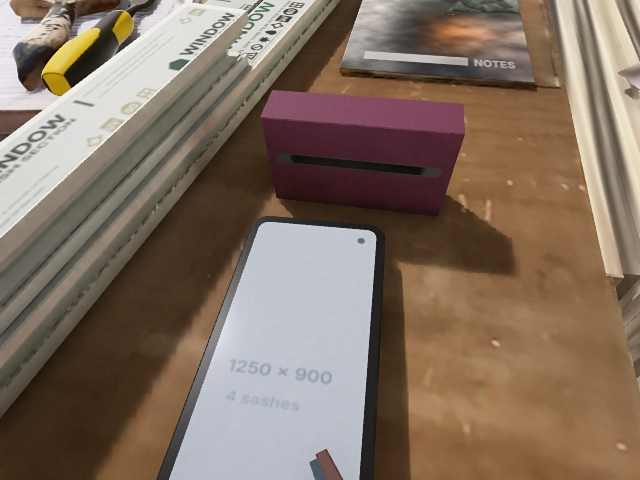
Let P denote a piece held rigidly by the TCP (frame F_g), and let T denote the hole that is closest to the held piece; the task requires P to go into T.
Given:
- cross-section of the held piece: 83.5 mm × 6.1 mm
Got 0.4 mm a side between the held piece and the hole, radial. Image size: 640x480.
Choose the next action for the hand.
Tilt the piece's tail end 6° farther from the camera, pivoting on its leading end. Shift the piece 15 mm right and 26 mm closer to the camera. Then slide it straight in.

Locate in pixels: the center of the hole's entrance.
[355, 164]

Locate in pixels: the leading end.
[319, 222]

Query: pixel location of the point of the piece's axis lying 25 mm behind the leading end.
[313, 252]

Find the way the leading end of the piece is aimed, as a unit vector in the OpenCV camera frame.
[0.15, -0.74, 0.65]

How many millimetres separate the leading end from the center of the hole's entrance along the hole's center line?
30 mm

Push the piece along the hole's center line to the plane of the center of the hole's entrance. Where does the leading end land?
[327, 187]
